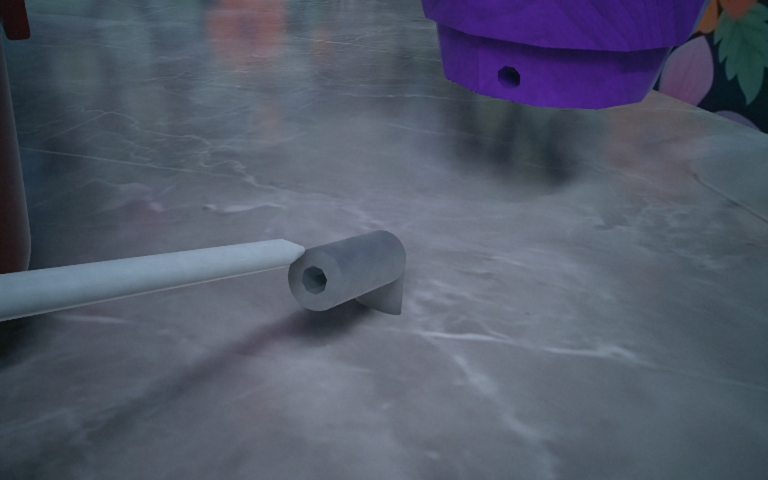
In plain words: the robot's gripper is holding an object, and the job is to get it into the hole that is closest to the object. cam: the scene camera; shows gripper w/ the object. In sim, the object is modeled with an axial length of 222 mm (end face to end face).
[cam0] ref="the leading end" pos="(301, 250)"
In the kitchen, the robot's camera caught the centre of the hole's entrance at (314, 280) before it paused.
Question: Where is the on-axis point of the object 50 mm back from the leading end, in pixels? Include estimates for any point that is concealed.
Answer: (150, 274)
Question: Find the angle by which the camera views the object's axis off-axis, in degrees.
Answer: 32°
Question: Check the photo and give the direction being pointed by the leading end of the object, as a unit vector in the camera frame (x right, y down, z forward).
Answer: [0.43, -0.07, 0.90]
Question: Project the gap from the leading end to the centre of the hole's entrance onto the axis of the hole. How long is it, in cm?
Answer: 0.20 cm
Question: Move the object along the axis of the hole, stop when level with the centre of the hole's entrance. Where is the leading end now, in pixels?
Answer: (306, 248)
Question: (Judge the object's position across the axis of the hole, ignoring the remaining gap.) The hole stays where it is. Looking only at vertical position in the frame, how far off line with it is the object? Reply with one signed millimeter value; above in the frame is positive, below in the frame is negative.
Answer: +7.7 mm
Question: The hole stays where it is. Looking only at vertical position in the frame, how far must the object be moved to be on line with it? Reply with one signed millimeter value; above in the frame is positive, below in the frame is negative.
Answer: -7.7 mm
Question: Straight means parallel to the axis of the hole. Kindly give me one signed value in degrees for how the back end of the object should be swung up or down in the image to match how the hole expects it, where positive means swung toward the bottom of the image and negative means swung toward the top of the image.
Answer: +3°
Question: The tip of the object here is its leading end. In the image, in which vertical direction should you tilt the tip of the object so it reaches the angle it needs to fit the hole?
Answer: Up
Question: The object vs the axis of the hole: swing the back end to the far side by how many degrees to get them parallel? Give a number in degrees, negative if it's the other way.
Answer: 2
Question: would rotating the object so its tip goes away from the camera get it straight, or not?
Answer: no
